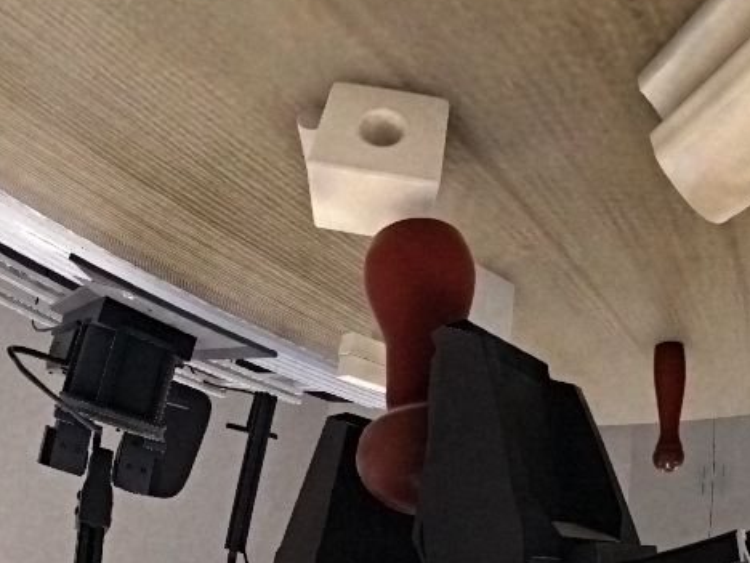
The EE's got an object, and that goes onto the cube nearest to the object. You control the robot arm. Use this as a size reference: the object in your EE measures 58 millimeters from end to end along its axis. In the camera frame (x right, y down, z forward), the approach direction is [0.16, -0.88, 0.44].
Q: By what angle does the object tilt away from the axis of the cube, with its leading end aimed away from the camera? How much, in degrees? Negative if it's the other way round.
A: 13
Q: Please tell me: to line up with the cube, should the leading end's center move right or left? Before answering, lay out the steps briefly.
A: Leading end at (416, 249), cube at (368, 210)
Gap along the axis ≈ 10.1 mm
Pushed straight on, it lands at (423, 212)
Its miss has a component of 54.0 px right
Scale that way ≈ 4.15 px/mm
Offset = 54.0 / 4.15 = 13.0 mm
Answer: Left
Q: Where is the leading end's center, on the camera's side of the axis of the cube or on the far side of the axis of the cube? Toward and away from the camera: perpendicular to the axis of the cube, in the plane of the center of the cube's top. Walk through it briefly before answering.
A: Leading end at (416, 249), cube at (368, 210)
Gap along the axis ≈ 10.1 mm
Pushed straight on, it lands at (423, 212)
Its miss has a component of 7.9 px towards the camera
Scale that way ≈ 2.18 px/mm
Offset = 7.9 / 2.18 = 3.6 mm
Answer: Camera's side
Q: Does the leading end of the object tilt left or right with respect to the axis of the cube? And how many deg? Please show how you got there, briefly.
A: Leading end at (416, 249)
30 mm back along its center line: (427, 369)
If it were straight, that would be at (395, 377)
The difference has a component of 27.4 px right
At about 4.99 px/mm, that's 27.4 / 4.99 = 5.5 mm
Its tail end leans asin(5.5 / 30) = 11° that way, so its leading end points left
Answer: 11° left
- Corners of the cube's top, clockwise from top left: (304, 164), (437, 188), (421, 248), (313, 228)
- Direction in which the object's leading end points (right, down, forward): [-0.05, -0.78, 0.63]
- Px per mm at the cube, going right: 4.1
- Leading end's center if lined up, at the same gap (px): (360, 245)
